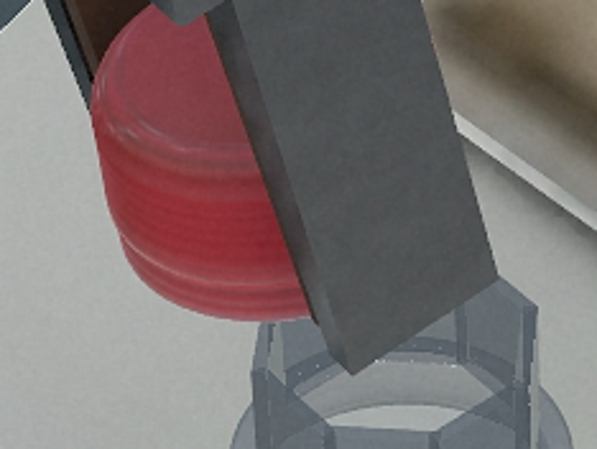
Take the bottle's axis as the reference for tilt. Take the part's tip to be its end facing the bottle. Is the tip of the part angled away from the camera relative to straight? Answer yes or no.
no
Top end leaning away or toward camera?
away
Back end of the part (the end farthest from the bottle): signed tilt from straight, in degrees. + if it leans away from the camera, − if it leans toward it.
2.0°
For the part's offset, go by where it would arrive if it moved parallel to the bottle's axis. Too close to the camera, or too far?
Too far.
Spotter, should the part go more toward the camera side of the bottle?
Yes
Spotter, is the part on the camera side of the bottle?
No
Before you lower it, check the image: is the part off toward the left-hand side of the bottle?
Yes
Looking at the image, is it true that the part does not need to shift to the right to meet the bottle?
No
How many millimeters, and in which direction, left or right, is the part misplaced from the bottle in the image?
8.9 mm, left
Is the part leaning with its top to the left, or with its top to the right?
Top to the left
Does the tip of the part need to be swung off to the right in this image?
No.
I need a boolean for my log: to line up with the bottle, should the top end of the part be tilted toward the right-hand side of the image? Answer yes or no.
yes
